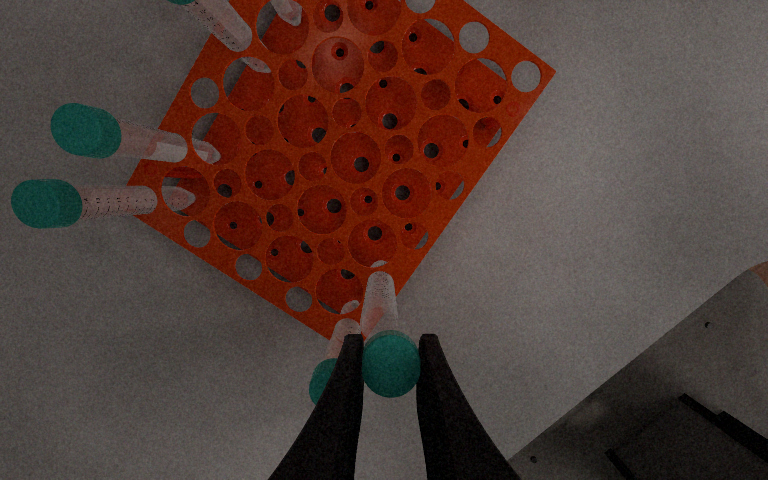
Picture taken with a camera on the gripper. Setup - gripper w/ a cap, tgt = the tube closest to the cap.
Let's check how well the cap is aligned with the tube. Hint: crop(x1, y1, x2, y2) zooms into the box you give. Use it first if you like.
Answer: crop(310, 270, 450, 410)
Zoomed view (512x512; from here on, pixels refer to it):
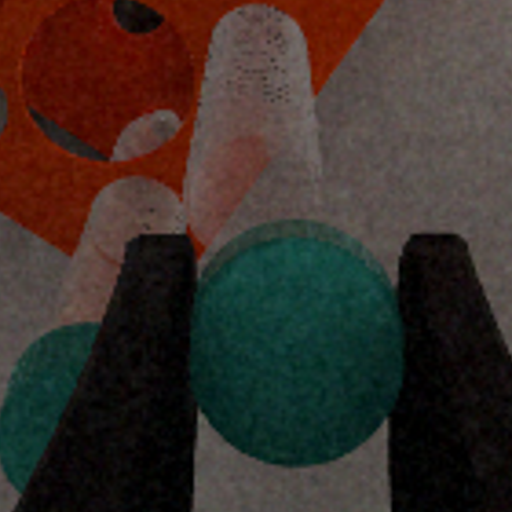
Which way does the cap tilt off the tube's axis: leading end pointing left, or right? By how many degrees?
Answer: 0 degrees
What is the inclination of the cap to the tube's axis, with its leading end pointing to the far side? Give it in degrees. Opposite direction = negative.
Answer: 17
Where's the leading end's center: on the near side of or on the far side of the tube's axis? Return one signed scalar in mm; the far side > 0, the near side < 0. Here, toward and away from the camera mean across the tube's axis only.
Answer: 3.2
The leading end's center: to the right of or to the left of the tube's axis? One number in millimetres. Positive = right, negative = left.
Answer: 4.6
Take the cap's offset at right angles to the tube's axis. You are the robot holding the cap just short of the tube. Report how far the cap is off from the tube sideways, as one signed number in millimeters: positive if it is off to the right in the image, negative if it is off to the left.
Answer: +4.6 mm
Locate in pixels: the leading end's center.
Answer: (294, 328)
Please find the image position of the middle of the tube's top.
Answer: (253, 197)
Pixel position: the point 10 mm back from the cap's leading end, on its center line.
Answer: (295, 351)
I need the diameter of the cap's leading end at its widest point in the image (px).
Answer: 224
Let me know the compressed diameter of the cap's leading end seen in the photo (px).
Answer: 213
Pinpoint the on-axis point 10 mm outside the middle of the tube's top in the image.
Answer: (251, 233)
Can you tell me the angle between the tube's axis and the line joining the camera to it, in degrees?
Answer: 23
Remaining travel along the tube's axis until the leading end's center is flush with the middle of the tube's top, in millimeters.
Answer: 24.7 mm
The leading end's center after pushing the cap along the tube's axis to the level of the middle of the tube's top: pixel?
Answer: (291, 223)
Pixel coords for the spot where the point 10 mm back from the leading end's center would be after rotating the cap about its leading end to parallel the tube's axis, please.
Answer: (295, 383)
